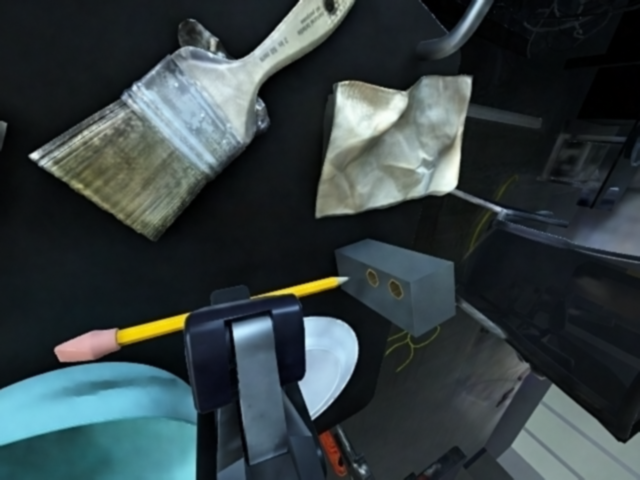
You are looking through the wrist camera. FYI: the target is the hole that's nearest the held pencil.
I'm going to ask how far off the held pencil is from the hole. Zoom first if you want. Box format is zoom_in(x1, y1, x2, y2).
zoom_in(320, 210, 420, 310)
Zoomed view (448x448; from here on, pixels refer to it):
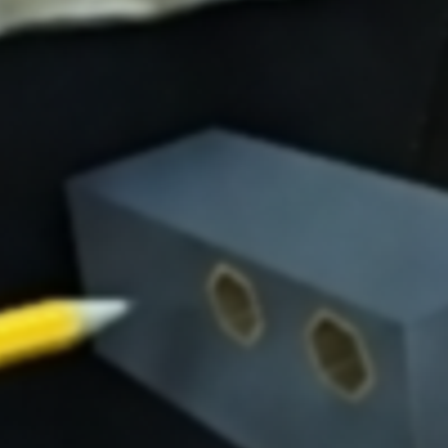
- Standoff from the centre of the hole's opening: 18 mm
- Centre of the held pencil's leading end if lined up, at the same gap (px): (151, 340)
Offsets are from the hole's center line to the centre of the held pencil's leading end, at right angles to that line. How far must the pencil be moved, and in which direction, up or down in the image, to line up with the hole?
7 mm down
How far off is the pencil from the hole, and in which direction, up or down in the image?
7 mm up
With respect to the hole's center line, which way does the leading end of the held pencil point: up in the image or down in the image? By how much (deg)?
Down, 6°
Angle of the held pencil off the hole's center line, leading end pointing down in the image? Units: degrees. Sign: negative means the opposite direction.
6
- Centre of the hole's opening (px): (234, 305)
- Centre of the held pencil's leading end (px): (137, 303)
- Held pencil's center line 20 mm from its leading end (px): (35, 330)
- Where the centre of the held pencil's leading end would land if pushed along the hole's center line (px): (221, 269)
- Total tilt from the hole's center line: 9°
